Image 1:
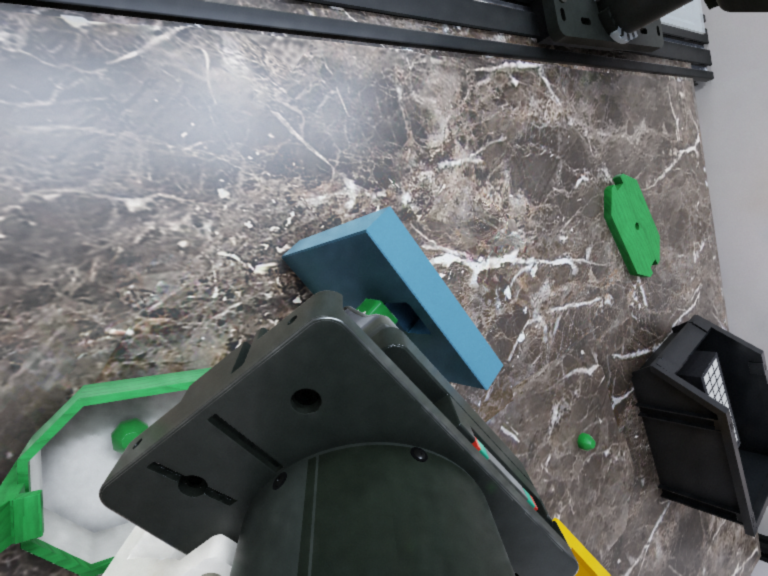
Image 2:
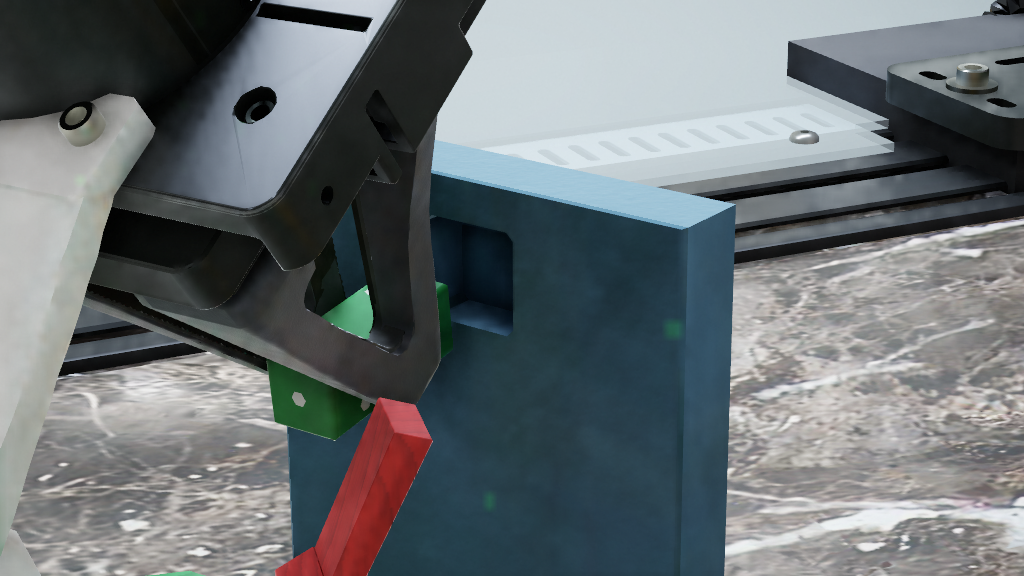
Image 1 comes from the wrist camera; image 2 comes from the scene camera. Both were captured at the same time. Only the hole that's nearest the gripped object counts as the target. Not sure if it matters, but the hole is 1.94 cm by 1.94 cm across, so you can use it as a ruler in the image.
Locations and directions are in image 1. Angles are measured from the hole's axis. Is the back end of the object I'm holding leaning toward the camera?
No.
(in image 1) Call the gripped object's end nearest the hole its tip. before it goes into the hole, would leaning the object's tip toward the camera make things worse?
yes
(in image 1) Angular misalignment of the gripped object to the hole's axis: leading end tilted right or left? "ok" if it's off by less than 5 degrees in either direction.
ok
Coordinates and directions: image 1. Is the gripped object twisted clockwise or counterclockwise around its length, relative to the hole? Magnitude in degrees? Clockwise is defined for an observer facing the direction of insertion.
Clockwise, 1 degree
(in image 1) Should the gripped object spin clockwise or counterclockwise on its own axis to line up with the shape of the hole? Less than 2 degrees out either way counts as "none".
none
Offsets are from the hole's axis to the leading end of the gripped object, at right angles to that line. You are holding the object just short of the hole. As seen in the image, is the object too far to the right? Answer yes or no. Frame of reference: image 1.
No
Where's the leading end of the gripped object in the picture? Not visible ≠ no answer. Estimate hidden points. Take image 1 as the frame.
[382, 308]
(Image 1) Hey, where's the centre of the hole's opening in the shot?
[406, 318]
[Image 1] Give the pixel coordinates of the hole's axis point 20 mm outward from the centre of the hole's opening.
[379, 351]
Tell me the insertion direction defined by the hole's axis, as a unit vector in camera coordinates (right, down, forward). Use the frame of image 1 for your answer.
[0.60, -0.67, 0.43]
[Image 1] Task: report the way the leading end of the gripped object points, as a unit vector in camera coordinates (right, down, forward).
[0.63, -0.71, 0.30]
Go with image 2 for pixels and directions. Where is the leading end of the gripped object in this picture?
[422, 308]
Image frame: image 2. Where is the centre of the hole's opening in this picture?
[469, 275]
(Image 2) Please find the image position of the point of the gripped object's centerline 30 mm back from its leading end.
[320, 383]
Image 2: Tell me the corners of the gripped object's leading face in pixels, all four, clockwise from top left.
[387, 266], [451, 282], [457, 351], [394, 334]
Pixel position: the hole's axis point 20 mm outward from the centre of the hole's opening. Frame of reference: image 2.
[397, 308]
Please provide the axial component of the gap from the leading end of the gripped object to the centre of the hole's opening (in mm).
3 mm
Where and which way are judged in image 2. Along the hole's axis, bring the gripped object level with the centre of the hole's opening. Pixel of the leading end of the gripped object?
[431, 304]
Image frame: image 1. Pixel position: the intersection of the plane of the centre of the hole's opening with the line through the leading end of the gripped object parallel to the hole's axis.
[386, 304]
